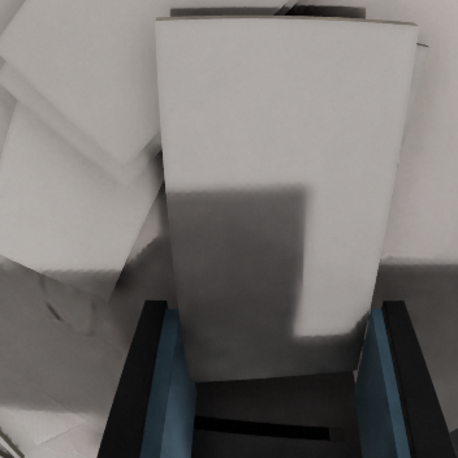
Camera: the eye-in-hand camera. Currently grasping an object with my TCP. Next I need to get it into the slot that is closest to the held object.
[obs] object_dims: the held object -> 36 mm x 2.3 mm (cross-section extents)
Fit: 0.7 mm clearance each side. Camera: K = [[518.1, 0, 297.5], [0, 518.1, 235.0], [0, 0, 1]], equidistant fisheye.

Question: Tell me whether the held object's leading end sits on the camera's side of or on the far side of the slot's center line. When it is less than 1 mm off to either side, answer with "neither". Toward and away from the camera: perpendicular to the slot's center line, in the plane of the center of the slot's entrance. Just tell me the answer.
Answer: far side
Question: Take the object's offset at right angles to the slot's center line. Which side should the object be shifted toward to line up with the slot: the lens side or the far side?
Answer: the lens side
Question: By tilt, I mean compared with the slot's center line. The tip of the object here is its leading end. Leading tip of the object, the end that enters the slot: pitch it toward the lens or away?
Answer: Toward the lens
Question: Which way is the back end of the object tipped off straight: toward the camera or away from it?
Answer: The back end is tipped toward the camera.
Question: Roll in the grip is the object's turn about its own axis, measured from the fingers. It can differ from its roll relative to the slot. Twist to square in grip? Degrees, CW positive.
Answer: +6.4°
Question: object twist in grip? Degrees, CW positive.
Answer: -6.4°
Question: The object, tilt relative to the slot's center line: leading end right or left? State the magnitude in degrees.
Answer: right, 7.8°
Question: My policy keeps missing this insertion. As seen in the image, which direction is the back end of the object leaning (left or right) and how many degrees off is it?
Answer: Left, 7.8 degrees
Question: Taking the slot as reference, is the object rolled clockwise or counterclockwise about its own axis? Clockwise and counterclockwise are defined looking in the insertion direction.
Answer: counterclockwise
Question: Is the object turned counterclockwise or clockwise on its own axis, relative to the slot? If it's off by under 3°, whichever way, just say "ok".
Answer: counterclockwise
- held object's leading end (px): (273, 373)
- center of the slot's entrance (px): (249, 428)
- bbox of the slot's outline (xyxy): [166, 412, 330, 440]
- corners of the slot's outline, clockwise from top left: (168, 412), (328, 427), (330, 440), (166, 425)
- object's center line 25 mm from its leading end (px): (277, 285)
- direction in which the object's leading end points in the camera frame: [-0.06, 0.81, 0.58]
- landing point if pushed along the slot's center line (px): (262, 414)
